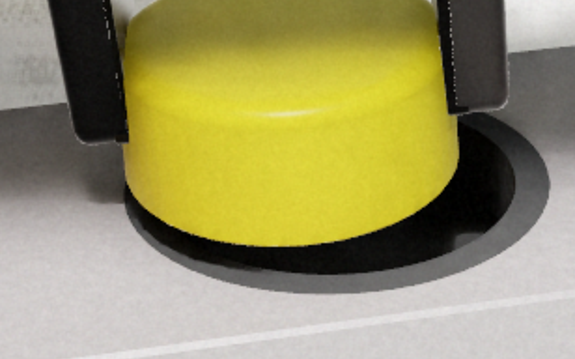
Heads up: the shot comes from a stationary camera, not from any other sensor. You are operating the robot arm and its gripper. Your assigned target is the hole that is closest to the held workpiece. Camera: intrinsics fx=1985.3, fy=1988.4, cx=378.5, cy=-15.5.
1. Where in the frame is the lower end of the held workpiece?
x=292, y=157
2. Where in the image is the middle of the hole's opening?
x=337, y=180
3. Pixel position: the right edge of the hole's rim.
x=515, y=174
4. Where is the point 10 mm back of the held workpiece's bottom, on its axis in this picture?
x=288, y=83
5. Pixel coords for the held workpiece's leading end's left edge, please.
x=125, y=165
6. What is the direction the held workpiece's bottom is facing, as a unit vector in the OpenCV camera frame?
[0.03, 0.90, 0.43]
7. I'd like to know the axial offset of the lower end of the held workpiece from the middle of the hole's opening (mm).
5.4
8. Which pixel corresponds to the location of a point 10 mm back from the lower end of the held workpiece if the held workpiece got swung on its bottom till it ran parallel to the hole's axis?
x=289, y=81
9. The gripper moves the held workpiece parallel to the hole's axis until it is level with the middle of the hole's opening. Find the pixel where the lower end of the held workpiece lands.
x=293, y=197
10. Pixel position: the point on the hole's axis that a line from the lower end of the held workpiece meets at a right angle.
x=336, y=141
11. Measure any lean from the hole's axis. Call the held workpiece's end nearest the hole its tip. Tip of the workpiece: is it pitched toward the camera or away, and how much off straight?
Away, 2°
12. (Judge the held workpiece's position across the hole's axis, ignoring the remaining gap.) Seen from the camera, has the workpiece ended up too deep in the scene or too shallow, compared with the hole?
Too shallow
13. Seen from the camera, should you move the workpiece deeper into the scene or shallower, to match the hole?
Deeper
